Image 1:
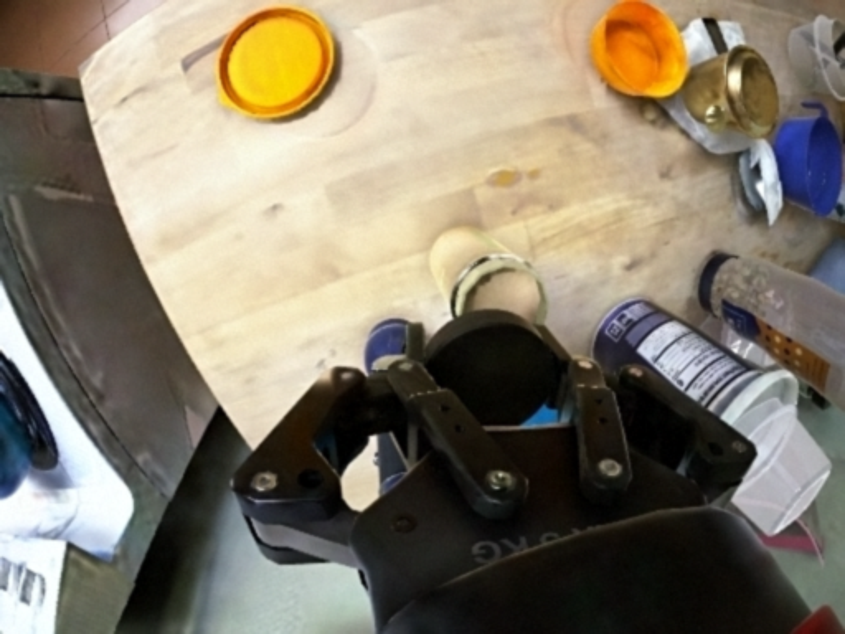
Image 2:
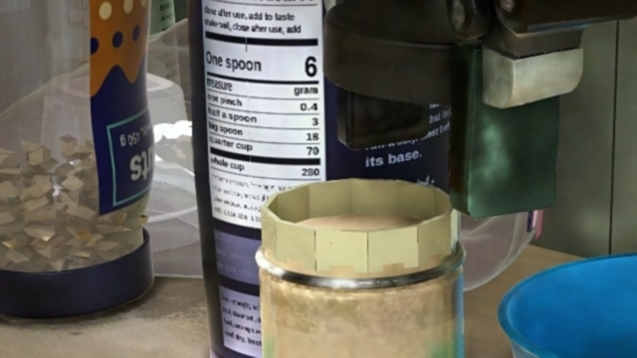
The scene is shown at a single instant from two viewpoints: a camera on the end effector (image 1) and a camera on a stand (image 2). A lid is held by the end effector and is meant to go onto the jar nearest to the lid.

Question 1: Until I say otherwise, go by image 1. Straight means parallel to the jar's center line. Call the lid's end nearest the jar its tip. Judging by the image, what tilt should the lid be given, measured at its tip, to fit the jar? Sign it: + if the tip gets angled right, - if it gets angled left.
-4°
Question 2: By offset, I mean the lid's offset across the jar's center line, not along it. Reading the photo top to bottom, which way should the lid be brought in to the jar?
Toward the top
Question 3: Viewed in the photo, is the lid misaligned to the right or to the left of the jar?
Left
